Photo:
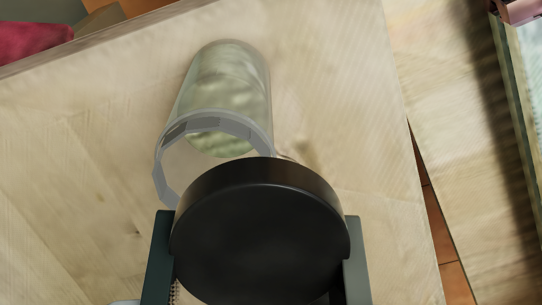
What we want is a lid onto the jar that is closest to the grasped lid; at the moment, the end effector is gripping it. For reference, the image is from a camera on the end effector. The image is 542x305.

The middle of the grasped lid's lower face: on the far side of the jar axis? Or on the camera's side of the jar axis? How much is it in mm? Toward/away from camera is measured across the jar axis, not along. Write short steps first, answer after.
Leading end at [259, 227], jar at [213, 180]
Gap along the axis ≈ 31.5 mm
Pushed straight on, it lands at [259, 170]
Its miss has a component of 14.4 px towards the camera
Scale that way ≈ 2.3 px/mm
Offset = 14.4 / 2.3 = 6.3 mm
Answer: 6.3 mm to the camera's side

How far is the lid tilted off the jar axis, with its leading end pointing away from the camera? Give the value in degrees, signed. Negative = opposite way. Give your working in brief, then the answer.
If it were straight, the lid would be seen about 40° from end-on
It's seen about 41° from end-on
Its back end leans 41 - 40 = 1° away from the camera, so its leading end points towards the camera
Answer: -1

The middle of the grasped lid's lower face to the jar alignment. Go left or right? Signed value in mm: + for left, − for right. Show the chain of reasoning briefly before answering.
Leading end at [259, 227], jar at [213, 180]
Gap along the axis ≈ 31.5 mm
Pushed straight on, it lands at [259, 170]
Its miss has a component of 45.1 px right
Scale that way ≈ 2.76 px/mm
Offset = 45.1 / 2.76 = 16.3 mm
Answer: +16.3

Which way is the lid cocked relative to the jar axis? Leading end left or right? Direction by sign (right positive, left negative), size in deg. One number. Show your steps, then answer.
Leading end at [259, 227]
10 mm back along its center line: [260, 250]
If it were straight, that would be at [259, 250]
The difference has a component of 0.6 px right
At about 3.56 px/mm, that's 0.6 / 3.56 = 0.2 mm
Its back end leans asin(0.2 / 10) = 1° that way, so its leading end points left
Answer: -1

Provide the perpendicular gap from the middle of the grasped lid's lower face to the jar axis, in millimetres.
17.5
